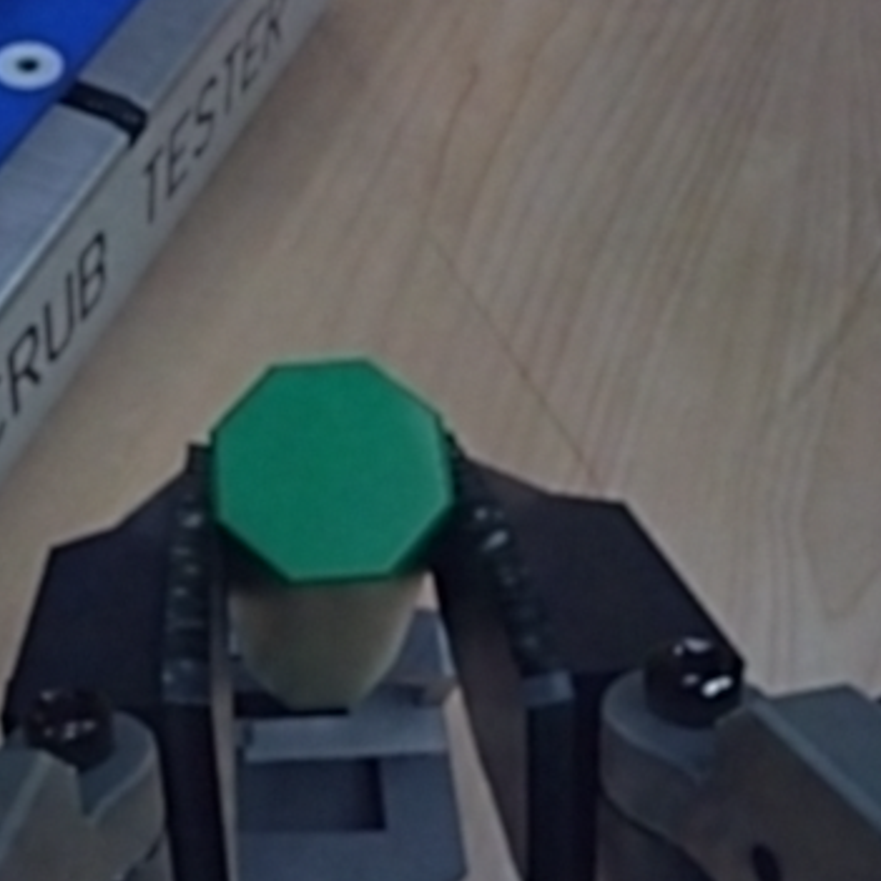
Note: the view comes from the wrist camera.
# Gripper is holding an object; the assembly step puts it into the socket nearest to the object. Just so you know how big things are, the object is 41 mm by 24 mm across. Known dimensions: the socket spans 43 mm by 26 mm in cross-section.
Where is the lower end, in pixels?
(316, 687)
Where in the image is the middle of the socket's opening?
(258, 759)
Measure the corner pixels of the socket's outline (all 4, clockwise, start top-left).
(137, 691), (371, 690), (387, 831), (137, 834)
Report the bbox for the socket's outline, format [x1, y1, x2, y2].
[137, 690, 387, 834]
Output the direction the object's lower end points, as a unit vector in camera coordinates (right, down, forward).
[0.07, 0.36, 0.93]
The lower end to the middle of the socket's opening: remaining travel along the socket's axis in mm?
17 mm
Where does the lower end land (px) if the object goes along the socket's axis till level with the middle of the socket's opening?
(304, 728)
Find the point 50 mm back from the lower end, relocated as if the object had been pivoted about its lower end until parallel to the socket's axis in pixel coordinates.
(364, 533)
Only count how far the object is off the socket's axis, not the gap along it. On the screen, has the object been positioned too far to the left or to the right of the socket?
It has been positioned too far to the right.
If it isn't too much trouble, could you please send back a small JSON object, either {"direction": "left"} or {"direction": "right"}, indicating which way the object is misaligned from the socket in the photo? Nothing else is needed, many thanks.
{"direction": "right"}
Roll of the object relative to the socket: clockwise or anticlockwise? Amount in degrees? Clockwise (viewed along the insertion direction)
Anticlockwise, 0.9 degrees
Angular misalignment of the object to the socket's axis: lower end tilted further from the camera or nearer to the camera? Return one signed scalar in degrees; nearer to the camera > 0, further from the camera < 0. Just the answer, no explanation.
-16.8
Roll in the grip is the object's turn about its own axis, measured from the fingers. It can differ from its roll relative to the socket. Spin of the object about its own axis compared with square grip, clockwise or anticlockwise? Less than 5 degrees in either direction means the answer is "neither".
neither
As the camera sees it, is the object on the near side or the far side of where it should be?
the far side
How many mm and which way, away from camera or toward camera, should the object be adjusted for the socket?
8 mm toward the camera.
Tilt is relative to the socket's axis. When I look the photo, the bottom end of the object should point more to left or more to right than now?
left
